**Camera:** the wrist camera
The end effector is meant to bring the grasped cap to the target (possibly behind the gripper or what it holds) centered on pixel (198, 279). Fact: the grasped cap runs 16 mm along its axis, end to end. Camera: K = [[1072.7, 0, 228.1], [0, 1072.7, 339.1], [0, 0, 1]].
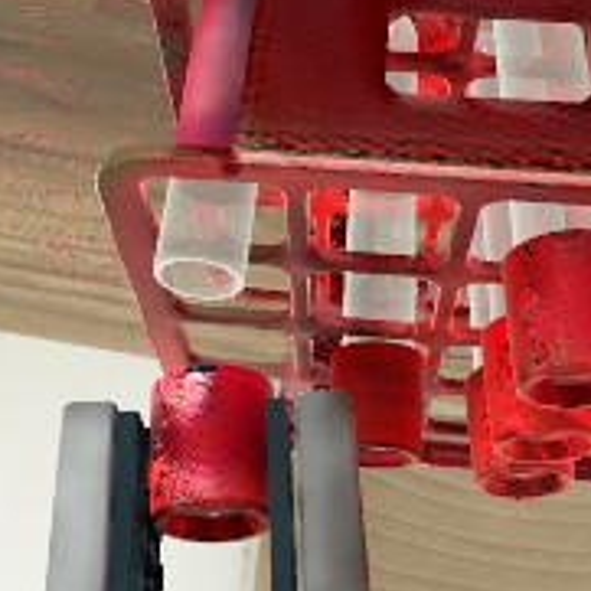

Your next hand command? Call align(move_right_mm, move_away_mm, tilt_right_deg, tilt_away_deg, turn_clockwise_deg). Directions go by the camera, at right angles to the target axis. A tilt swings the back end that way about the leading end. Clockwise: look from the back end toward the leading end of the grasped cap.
align(-3.7, -0.1, -8, 5, 0)
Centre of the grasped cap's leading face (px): [212, 390]
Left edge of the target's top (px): [151, 272]
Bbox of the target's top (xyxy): [152, 256, 244, 300]
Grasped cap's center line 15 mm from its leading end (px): [213, 513]
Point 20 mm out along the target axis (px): [173, 434]
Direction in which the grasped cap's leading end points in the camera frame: [-0.01, -0.88, 0.47]
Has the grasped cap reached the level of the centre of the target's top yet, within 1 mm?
No
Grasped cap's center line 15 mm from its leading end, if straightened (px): [193, 515]
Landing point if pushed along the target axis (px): [228, 284]
